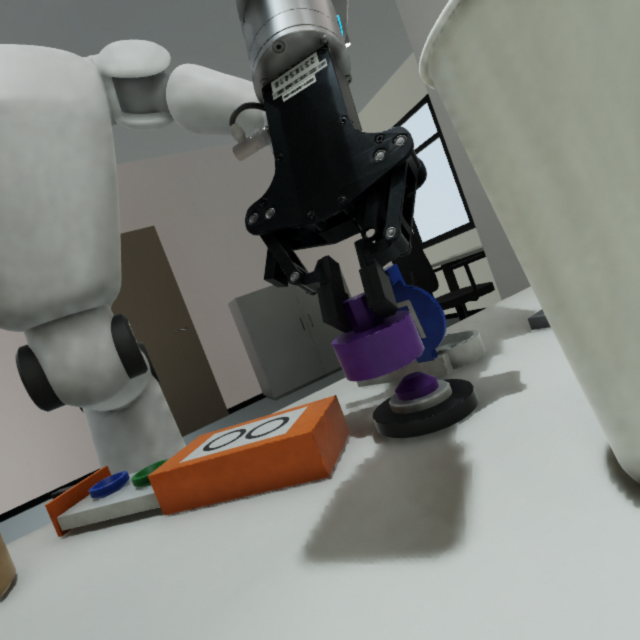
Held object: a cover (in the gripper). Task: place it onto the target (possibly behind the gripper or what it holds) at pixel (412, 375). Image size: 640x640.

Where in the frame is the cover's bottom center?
[384, 362]
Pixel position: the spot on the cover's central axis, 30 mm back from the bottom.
[359, 302]
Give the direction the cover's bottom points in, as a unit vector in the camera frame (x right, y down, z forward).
[0.39, 0.91, 0.10]
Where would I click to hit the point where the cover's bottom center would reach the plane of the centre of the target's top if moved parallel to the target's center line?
[392, 383]
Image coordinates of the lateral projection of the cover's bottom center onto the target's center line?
[404, 354]
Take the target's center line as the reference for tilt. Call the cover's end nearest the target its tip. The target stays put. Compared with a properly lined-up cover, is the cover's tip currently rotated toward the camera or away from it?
The tip is rotated 3° away from the camera.
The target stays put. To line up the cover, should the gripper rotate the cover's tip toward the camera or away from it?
Rotate the tip 3° toward the camera.
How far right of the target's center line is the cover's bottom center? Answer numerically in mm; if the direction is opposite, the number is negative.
-9.7
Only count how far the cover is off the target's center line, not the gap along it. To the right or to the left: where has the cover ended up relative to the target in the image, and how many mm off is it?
To the left, 9.7 mm
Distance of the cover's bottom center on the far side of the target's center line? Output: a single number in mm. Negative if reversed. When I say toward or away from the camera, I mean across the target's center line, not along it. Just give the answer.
-2.9
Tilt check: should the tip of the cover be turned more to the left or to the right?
left
